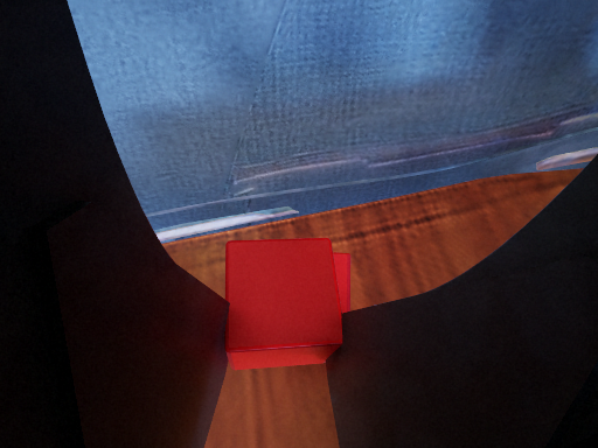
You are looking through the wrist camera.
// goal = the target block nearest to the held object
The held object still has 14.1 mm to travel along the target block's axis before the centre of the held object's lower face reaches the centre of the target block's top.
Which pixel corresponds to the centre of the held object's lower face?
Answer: (276, 319)
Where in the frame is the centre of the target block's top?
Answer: (312, 284)
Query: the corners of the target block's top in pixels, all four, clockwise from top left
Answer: (279, 248), (351, 251), (350, 324), (269, 319)
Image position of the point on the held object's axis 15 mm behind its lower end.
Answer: (279, 305)
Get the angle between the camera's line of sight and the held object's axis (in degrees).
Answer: 15°
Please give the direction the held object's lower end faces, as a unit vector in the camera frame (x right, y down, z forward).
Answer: [-0.11, 0.49, 0.86]
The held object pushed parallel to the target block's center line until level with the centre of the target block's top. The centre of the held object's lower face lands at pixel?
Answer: (281, 331)
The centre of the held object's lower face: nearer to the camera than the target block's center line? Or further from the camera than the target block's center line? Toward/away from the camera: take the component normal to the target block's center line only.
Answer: nearer
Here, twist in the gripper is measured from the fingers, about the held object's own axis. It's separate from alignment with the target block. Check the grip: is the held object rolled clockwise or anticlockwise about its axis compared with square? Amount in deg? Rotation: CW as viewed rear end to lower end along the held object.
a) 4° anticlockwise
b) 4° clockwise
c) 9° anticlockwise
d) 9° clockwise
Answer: c
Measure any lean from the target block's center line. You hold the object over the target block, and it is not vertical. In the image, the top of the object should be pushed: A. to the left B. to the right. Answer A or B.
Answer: A
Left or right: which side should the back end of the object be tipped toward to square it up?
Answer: Left
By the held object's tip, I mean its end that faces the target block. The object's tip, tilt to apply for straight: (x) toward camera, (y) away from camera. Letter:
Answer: x
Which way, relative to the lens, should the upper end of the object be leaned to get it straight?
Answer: Away from the lens
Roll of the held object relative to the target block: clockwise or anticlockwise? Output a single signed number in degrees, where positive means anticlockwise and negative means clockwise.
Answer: +10
